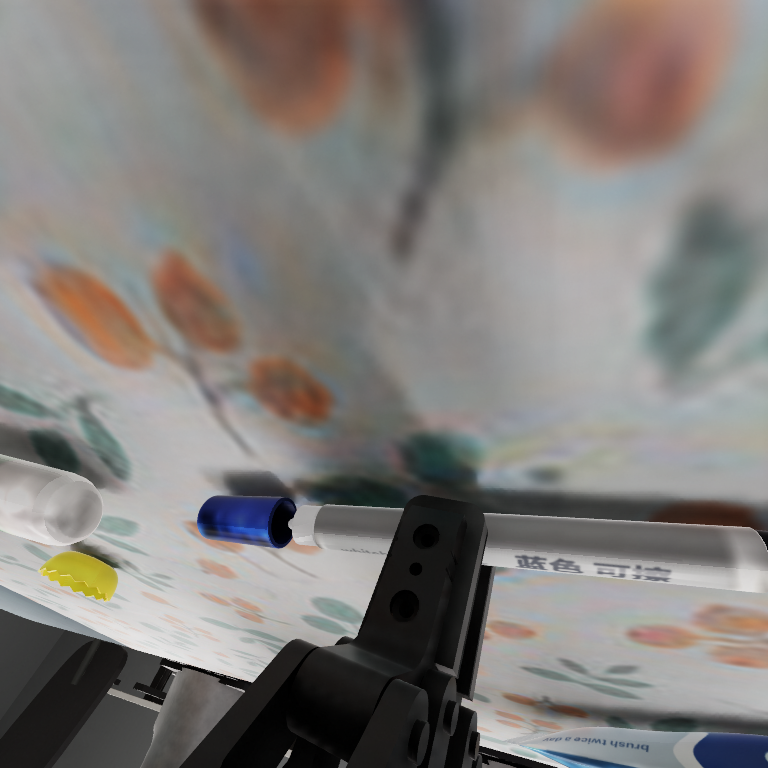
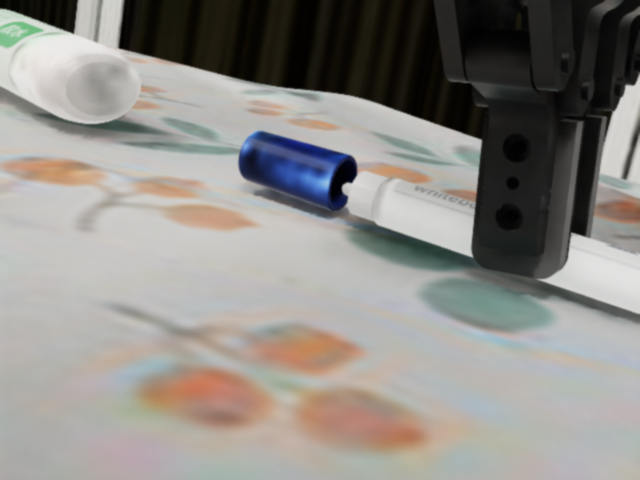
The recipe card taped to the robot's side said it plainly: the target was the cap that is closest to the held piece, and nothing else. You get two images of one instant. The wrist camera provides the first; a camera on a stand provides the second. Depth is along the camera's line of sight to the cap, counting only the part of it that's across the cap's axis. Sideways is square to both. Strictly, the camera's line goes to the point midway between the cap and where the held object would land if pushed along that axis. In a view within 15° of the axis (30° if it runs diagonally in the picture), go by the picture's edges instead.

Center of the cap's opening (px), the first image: (284, 522)
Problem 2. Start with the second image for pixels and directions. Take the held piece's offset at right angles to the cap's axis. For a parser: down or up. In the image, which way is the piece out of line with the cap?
down
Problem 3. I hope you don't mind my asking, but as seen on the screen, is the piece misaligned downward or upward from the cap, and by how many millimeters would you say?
Downward, 0.9 mm
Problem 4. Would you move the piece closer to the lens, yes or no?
No
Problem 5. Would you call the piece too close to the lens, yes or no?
Yes
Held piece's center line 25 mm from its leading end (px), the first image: (356, 528)
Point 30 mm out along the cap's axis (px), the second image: (440, 214)
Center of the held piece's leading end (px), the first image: (289, 523)
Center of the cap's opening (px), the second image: (343, 183)
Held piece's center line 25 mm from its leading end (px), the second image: (423, 213)
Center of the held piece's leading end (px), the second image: (342, 187)
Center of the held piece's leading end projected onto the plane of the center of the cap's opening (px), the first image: (286, 523)
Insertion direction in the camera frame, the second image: [-0.84, -0.30, 0.45]
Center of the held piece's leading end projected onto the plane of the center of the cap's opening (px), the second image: (340, 186)
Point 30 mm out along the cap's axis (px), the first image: (365, 528)
